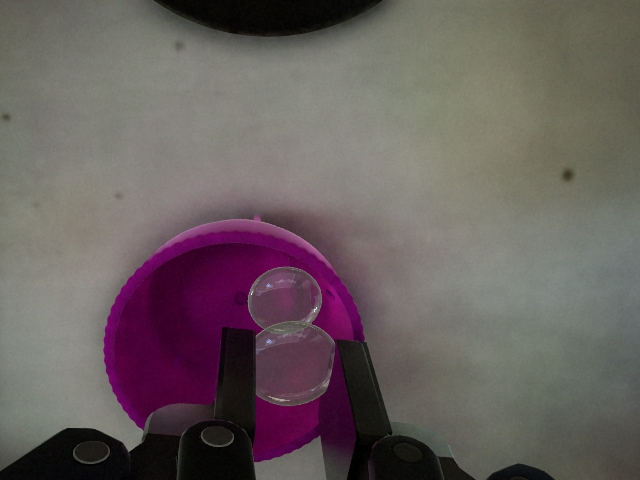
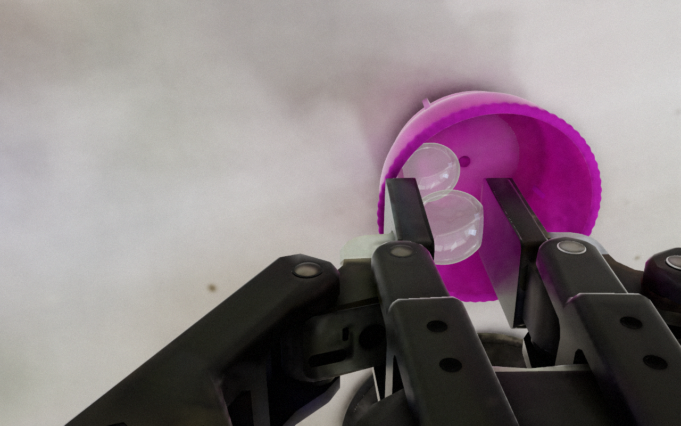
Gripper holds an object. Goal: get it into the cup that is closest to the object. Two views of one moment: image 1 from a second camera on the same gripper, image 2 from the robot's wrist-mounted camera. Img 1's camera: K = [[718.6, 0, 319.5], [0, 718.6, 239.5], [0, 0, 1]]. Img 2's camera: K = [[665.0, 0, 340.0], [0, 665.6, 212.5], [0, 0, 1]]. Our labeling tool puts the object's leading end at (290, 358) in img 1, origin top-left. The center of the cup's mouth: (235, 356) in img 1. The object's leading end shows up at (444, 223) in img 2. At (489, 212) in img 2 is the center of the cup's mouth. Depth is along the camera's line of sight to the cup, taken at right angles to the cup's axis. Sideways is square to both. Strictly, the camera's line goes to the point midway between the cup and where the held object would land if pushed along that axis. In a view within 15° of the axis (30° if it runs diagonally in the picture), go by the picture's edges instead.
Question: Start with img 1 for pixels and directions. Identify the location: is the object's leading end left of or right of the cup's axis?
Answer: Right

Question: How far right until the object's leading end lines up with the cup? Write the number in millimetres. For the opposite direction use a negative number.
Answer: -12.4

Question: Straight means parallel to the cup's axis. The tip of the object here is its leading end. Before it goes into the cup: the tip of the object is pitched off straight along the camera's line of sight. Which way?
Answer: Toward the lens

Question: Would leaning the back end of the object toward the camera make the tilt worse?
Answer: No
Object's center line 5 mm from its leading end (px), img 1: (291, 370)
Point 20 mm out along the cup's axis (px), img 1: (232, 403)
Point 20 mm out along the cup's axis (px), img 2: (510, 252)
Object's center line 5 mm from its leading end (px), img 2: (447, 232)
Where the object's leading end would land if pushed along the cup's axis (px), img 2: (443, 220)
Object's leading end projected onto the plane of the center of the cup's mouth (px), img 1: (290, 354)
